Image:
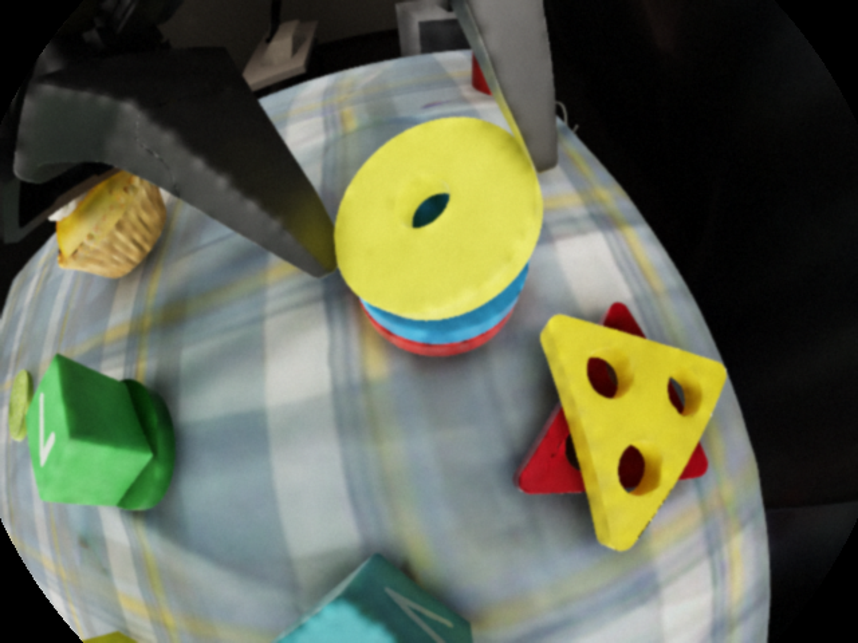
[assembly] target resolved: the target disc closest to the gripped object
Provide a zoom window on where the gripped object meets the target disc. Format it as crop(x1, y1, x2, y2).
crop(240, 90, 610, 460)
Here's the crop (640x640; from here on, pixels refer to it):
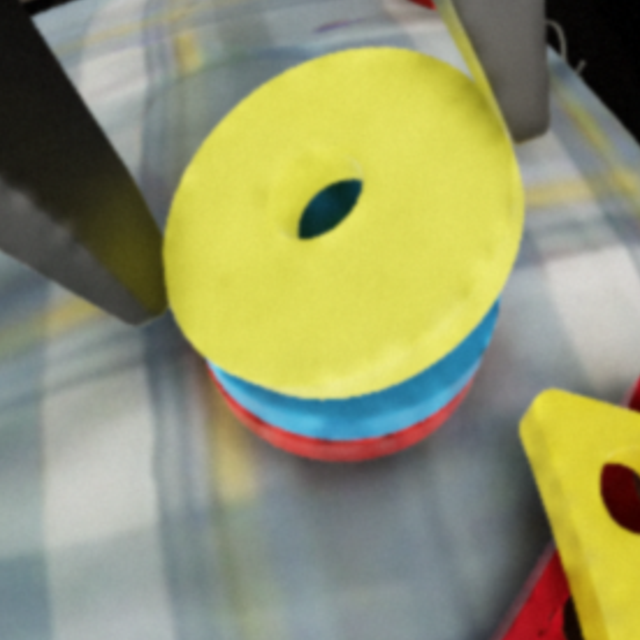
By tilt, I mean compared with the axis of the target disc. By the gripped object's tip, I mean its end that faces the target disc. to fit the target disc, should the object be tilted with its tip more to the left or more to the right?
left
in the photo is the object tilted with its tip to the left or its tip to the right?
right
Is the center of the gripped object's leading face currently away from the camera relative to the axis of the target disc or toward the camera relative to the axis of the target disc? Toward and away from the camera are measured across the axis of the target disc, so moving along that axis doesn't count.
Toward
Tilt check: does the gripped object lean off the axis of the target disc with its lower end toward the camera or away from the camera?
Away
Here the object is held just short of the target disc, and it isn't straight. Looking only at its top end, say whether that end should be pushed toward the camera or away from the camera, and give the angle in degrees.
Away from the camera, 11°
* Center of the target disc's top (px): (342, 271)
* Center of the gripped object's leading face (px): (342, 222)
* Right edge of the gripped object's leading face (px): (521, 179)
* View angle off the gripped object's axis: 38°
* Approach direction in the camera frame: [0.05, 0.41, 0.91]
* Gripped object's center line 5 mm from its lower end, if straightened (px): (340, 193)
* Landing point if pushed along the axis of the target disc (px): (344, 274)
